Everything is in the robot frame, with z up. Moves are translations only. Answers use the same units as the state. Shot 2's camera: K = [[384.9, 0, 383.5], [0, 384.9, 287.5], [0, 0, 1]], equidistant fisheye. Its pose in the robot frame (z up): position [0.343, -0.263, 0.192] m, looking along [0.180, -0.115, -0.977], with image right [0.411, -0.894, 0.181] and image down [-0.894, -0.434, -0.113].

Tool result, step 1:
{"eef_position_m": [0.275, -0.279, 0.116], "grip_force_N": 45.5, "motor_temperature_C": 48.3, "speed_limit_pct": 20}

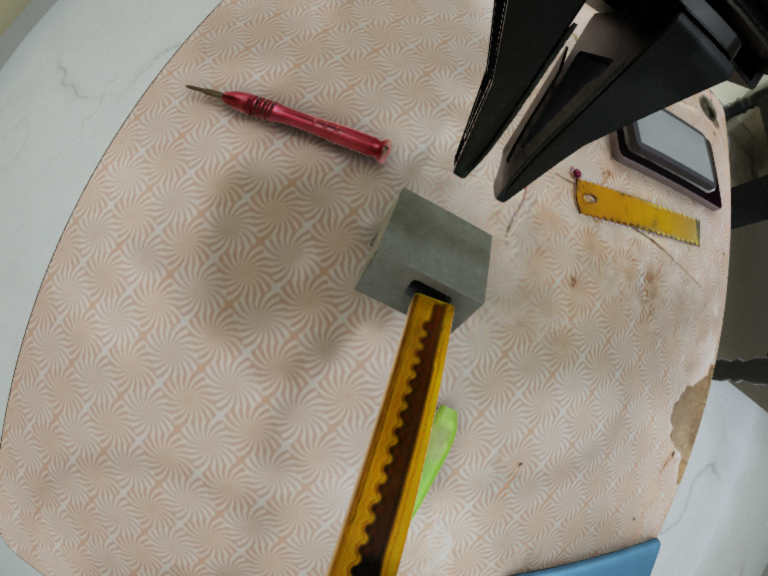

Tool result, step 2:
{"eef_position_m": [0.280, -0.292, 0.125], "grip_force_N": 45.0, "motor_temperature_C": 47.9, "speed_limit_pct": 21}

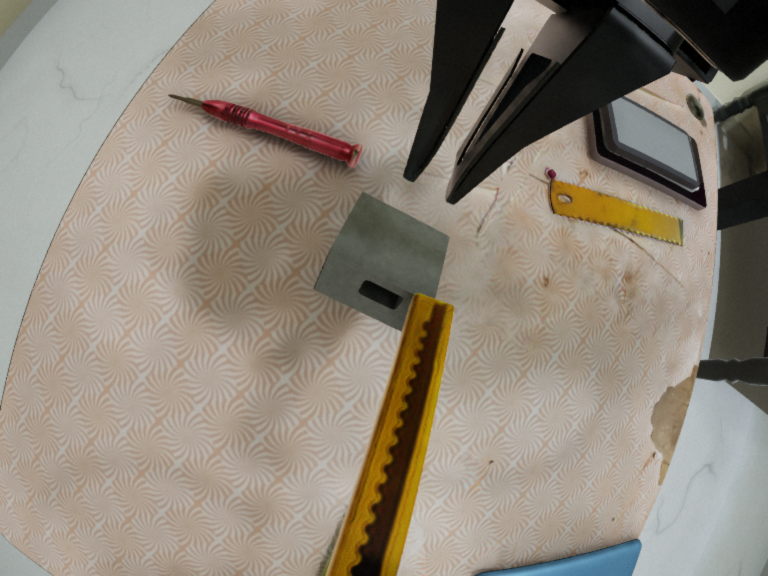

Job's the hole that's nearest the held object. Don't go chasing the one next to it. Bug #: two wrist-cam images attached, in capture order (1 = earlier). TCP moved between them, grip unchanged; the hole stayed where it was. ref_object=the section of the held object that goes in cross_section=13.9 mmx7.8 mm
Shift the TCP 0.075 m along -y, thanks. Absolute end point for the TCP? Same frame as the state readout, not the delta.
[0.280, -0.367, 0.125]

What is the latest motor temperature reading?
47.9 C
